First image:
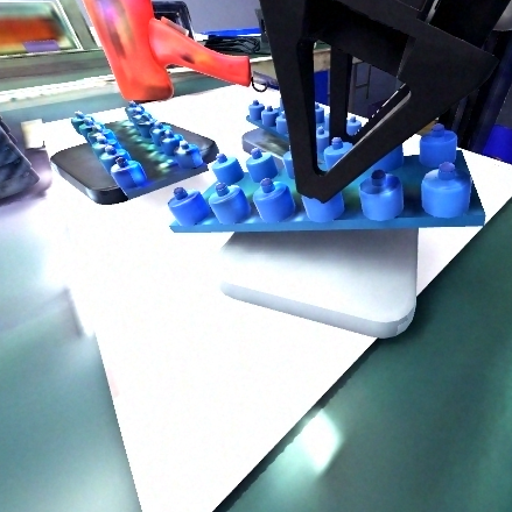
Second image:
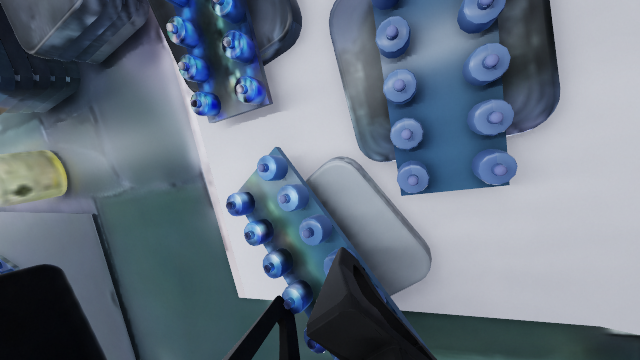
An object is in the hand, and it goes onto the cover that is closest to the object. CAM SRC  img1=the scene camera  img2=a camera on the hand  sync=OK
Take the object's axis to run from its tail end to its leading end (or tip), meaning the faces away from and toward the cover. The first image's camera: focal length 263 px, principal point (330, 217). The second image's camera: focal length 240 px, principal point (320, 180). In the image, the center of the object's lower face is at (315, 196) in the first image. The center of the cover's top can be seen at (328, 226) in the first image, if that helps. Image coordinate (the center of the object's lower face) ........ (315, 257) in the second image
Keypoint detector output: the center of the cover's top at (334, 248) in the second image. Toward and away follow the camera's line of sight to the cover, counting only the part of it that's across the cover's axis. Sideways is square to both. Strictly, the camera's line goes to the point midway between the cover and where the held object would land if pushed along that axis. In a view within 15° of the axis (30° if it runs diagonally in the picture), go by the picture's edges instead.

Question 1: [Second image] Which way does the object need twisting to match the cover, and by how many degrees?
Clockwise, 3°
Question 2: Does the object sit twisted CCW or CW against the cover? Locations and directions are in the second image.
It sits twisted 3° CCW.
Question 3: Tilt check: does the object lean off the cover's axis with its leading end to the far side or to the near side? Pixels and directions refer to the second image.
far side
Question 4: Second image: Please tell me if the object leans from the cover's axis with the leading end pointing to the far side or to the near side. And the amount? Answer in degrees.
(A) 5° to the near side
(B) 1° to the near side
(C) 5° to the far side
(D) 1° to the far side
C
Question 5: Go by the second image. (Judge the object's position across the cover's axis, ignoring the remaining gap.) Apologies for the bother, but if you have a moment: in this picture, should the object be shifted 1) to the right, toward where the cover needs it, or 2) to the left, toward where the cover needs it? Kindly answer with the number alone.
1
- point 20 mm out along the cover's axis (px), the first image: (329, 202)
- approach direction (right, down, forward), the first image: [-0.01, 0.76, 0.65]
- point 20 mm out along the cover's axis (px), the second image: (326, 261)
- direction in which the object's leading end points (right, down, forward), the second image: [0.48, -0.04, 0.88]
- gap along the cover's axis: 24 mm
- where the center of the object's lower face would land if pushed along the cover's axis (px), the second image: (325, 242)
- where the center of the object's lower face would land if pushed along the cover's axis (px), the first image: (316, 226)
